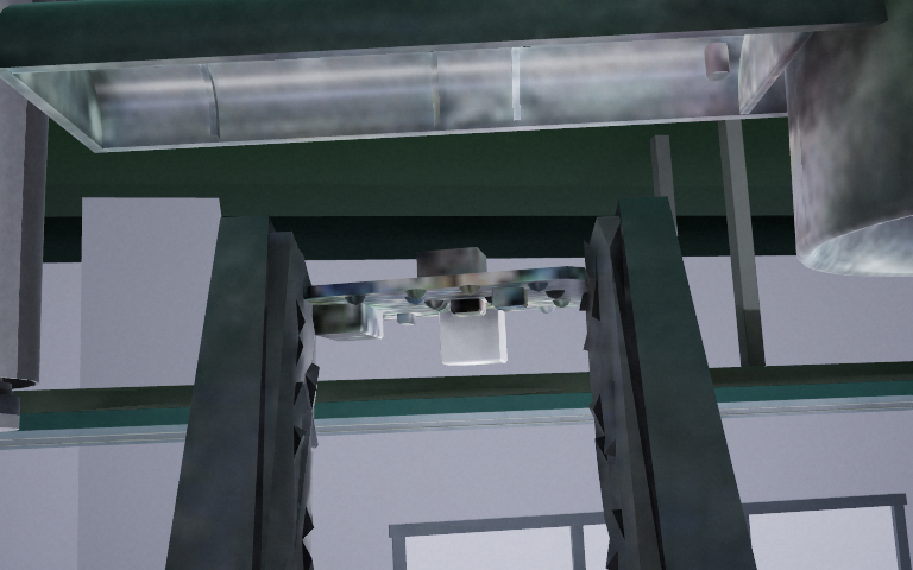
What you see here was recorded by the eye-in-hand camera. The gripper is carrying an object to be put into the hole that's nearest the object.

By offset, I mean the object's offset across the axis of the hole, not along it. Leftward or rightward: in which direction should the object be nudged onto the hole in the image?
Leftward

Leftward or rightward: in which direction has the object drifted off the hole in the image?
Rightward

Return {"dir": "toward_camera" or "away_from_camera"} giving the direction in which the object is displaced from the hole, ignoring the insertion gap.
{"dir": "toward_camera"}
